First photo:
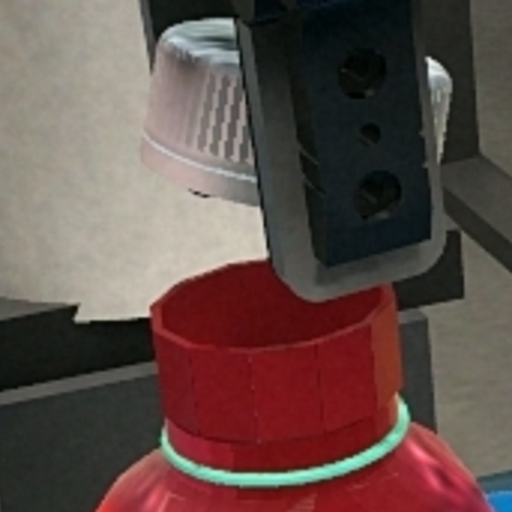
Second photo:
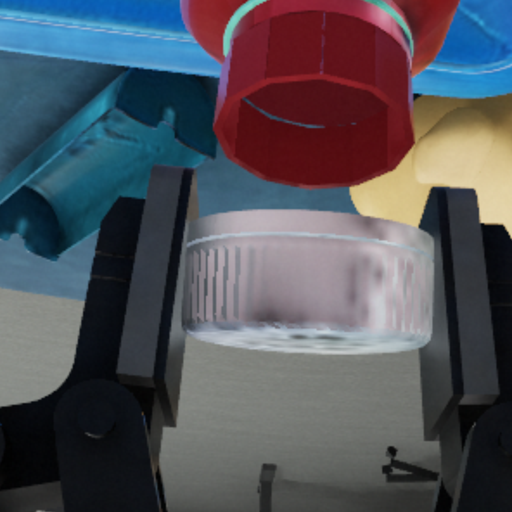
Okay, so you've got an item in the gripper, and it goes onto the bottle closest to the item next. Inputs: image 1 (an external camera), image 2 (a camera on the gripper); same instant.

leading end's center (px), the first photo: (286, 173)
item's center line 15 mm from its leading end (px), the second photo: (306, 332)
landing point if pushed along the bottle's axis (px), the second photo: (313, 150)
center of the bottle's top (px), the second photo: (314, 136)
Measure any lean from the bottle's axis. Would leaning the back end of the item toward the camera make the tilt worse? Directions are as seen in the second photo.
No
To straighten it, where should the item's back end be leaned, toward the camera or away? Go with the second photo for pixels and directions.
It should be leaned toward the camera.
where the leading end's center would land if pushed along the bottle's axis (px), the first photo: (298, 295)
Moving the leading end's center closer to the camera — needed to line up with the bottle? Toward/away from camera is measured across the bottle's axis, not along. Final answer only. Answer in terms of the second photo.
yes
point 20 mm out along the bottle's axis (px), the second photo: (310, 241)
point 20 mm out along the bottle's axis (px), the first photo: (256, 164)
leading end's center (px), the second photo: (309, 240)
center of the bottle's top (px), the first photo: (271, 302)
